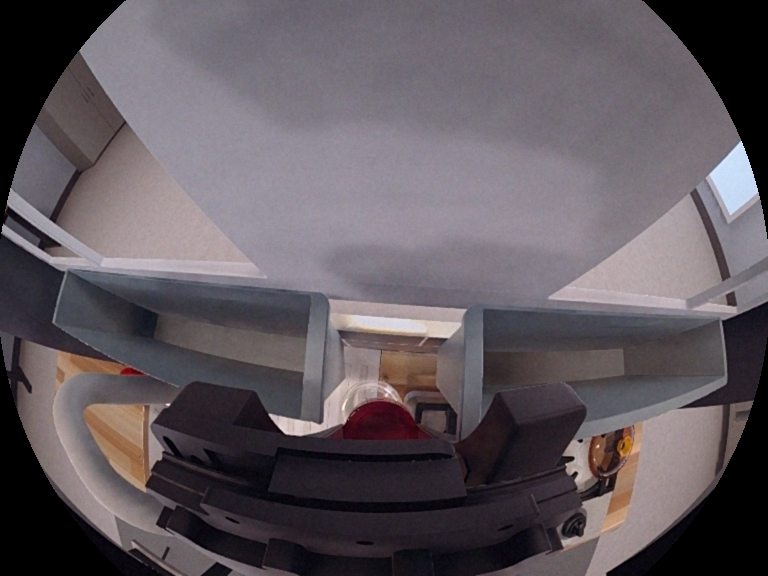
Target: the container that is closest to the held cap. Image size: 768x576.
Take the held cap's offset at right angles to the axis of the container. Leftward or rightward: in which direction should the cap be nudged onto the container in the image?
Leftward

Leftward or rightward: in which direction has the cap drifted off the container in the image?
Rightward

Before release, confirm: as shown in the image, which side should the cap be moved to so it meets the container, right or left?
Left

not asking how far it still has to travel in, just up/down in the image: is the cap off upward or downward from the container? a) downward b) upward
a
